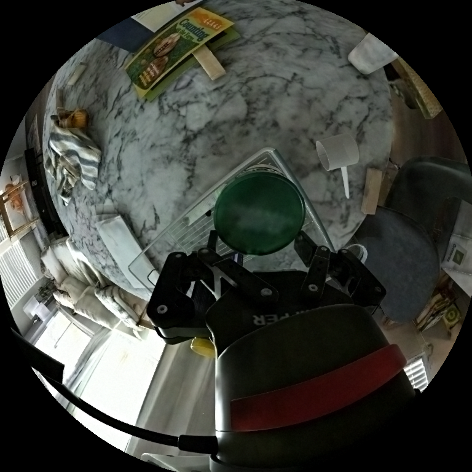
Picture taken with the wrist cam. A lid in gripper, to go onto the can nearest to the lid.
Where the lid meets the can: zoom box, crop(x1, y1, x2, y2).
crop(170, 170, 330, 330)
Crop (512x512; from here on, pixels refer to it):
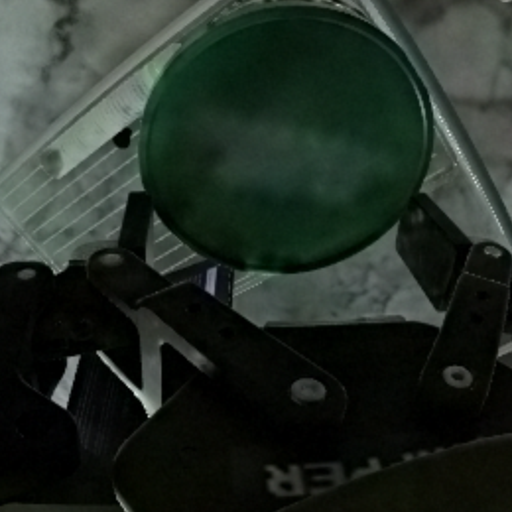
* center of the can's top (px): (292, 106)
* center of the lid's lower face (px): (288, 148)
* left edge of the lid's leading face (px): (137, 147)
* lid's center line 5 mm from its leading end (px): (291, 156)
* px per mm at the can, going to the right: 2.7
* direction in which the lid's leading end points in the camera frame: [-0.04, -0.57, 0.82]
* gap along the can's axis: 45 mm
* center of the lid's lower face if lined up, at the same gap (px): (287, 153)
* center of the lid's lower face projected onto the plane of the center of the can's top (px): (293, 101)
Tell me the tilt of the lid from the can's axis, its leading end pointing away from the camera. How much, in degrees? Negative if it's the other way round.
-5.0
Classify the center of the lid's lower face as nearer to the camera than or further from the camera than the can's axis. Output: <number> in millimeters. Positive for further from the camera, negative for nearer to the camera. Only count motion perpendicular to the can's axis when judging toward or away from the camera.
-2
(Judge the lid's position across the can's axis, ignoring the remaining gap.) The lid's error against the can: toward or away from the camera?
Toward
